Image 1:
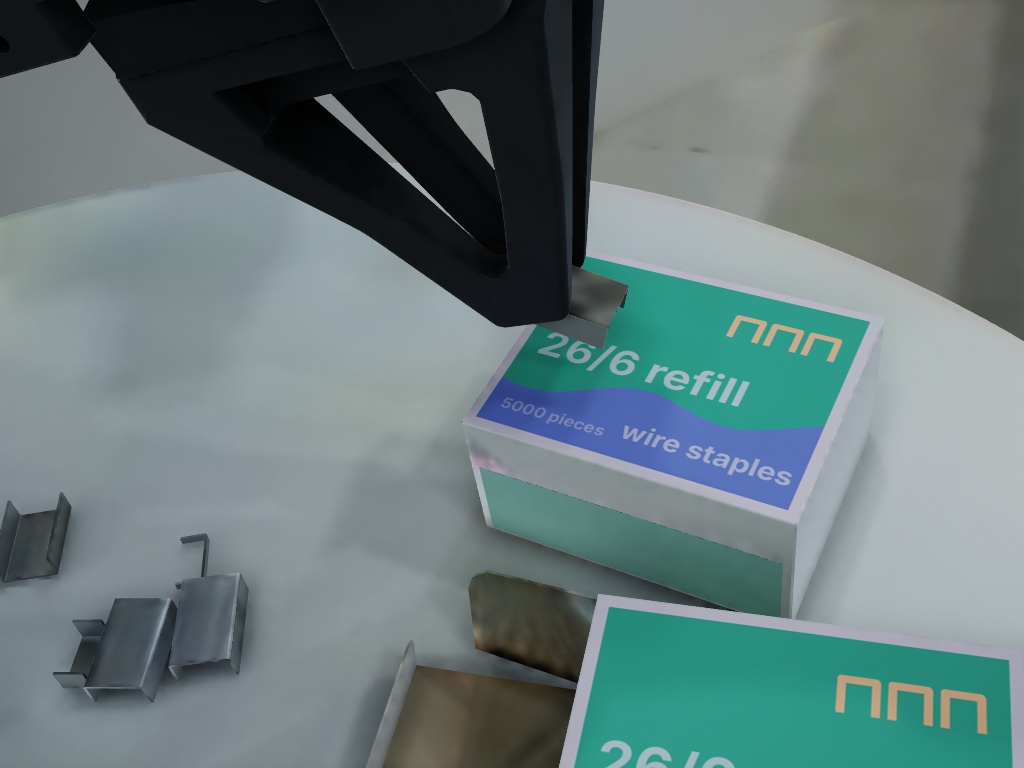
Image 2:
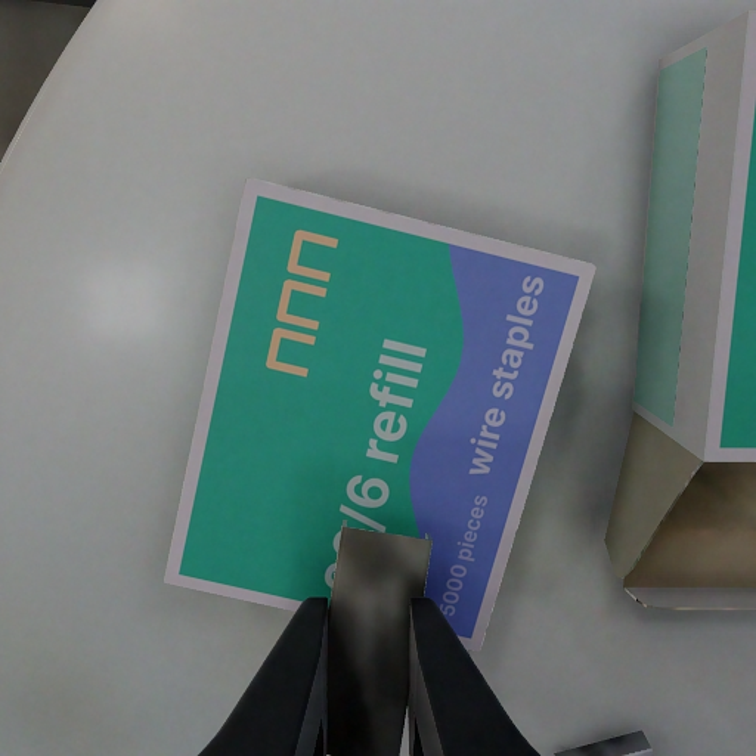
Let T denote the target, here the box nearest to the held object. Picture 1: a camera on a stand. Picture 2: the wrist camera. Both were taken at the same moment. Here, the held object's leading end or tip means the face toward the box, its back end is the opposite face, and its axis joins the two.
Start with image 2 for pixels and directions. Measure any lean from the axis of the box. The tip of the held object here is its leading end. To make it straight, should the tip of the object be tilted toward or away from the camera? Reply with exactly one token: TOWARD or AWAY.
TOWARD
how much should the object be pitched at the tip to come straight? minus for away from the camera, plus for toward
+13.9°
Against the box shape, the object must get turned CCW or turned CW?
CW
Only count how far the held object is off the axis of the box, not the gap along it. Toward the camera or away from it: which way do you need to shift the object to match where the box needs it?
Toward
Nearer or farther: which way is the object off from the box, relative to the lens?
Farther
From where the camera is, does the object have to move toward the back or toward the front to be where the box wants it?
front
